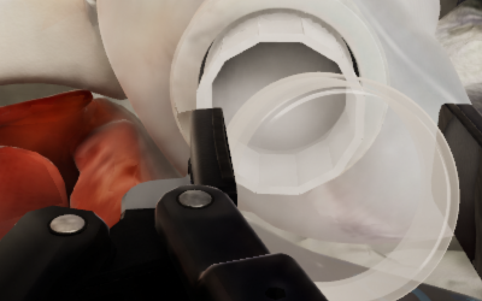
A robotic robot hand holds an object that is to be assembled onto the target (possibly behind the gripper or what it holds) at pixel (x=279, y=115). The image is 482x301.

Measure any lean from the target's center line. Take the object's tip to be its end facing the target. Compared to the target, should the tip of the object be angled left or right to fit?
Right.
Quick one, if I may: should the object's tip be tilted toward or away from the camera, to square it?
Toward
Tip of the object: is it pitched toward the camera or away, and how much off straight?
Away, 13°
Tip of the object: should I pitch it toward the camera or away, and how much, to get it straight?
Toward, 13°
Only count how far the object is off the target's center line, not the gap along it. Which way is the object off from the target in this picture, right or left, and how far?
Right, 7.4 mm
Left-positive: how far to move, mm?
7.4 mm
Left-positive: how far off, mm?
-7.4 mm
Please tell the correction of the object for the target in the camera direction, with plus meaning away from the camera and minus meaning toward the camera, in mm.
-10.2 mm
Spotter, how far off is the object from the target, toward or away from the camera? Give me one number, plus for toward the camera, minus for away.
-10.2 mm
